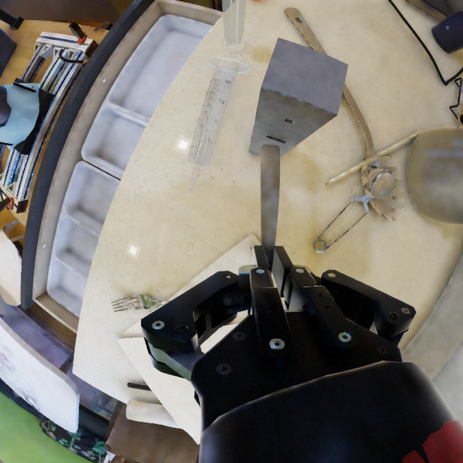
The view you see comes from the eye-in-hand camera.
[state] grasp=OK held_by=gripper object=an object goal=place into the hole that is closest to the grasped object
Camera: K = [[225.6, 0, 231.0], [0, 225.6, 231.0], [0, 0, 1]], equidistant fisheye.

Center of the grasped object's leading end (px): [270, 144]
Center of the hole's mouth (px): [276, 139]
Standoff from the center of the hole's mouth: 7 mm
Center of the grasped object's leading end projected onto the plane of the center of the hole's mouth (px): [273, 135]
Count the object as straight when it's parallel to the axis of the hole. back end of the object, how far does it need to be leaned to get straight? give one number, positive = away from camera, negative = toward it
+5.3°
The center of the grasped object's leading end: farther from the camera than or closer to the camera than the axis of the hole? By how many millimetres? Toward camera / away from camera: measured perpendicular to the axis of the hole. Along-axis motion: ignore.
Can't tell exactly from this view: somewhere between 14 mm closer and 0 mm. A closer look or another angle would help.
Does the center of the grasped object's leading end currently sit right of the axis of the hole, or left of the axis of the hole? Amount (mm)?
Left, 3 mm
